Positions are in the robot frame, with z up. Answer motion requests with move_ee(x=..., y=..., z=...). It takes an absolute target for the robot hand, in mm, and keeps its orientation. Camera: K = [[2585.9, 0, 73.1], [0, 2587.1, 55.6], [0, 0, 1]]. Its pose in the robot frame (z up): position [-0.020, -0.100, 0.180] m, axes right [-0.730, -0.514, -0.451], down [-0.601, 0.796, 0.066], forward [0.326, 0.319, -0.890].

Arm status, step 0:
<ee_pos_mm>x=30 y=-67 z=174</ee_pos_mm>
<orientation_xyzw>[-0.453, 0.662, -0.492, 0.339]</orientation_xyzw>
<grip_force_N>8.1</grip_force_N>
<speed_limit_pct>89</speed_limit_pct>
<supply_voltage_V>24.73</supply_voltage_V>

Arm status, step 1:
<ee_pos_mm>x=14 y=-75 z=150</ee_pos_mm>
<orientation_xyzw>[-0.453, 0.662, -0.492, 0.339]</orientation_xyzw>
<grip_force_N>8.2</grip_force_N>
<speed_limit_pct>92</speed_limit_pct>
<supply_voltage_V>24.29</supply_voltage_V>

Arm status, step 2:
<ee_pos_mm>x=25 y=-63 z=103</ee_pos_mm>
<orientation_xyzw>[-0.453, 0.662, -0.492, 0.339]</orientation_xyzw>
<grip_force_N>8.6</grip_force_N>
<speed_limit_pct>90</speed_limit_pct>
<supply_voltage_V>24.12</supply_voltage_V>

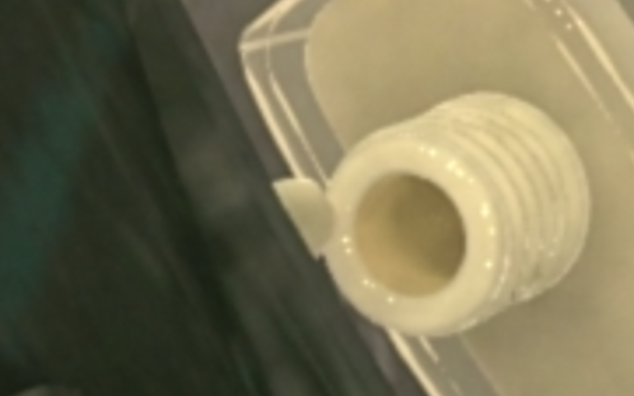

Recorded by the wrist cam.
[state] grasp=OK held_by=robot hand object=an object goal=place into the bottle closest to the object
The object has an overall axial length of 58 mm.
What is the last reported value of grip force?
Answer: 8.6 N
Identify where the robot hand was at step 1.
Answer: x=14 y=-75 z=150
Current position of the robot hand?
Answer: x=25 y=-63 z=103
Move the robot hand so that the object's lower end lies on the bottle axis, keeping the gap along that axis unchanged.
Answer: move_ee(x=22, y=-63, z=103)
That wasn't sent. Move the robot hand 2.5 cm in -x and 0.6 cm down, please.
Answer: move_ee(x=0, y=-63, z=97)
